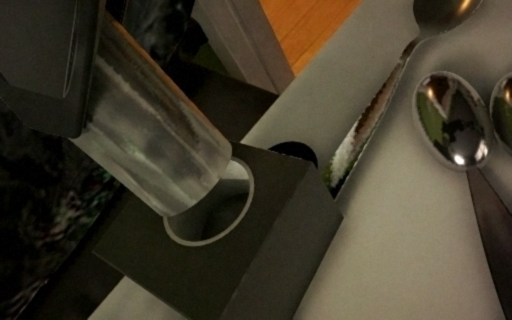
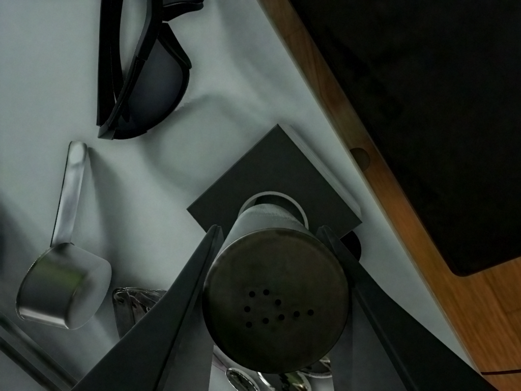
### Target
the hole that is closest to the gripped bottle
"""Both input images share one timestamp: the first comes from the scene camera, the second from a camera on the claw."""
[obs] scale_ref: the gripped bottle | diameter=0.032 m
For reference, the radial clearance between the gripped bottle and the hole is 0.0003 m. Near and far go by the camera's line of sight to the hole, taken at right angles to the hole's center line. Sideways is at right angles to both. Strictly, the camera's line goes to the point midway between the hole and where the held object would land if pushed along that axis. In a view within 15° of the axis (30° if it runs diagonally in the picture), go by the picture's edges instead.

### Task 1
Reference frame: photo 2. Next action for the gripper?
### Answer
Tilt the gripped bottle's tail end 15° left and 9° down in the image, pivoting on its leading end. Move the gripped bottle 1.8 mm up in the image. Then slide it straight in.
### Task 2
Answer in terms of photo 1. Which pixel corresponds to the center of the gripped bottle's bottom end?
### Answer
(192, 175)
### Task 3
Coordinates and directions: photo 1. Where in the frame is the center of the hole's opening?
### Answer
(207, 197)
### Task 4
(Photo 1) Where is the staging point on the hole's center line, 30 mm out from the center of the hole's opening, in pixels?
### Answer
(155, 146)
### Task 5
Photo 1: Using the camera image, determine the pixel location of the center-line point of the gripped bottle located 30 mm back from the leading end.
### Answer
(124, 110)
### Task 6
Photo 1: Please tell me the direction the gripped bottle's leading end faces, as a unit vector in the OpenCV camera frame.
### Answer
[0.59, 0.65, 0.48]
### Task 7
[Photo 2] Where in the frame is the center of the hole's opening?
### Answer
(271, 227)
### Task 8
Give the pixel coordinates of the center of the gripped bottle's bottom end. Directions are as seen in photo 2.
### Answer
(266, 238)
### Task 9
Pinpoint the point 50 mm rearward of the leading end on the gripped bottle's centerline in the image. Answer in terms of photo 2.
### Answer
(270, 267)
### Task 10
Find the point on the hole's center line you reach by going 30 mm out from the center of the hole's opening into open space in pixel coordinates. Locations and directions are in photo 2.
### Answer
(255, 248)
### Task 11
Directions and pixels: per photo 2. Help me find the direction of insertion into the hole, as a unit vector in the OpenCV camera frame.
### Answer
[0.25, -0.19, 0.95]
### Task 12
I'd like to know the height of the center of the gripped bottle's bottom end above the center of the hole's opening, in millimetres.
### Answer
12.2 mm
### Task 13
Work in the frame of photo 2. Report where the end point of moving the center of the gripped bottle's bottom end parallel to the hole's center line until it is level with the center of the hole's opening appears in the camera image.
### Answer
(272, 231)
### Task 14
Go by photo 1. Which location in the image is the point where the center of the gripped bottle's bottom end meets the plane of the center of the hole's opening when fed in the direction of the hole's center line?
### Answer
(211, 195)
